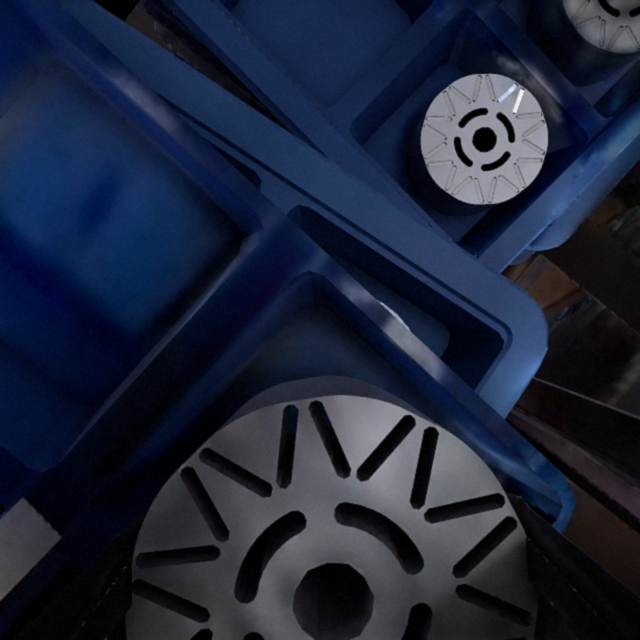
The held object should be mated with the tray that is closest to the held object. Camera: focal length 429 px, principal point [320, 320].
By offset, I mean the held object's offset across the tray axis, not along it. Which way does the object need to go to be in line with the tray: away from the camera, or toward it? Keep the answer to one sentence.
It needs to go away from the camera.
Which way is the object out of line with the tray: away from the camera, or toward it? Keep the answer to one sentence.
It is out of line toward the camera.
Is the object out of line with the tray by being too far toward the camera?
Yes
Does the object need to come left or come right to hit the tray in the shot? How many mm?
Right, 0.7 mm
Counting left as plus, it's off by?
0.7 mm
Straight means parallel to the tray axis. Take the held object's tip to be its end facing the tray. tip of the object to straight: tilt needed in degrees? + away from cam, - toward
-6°
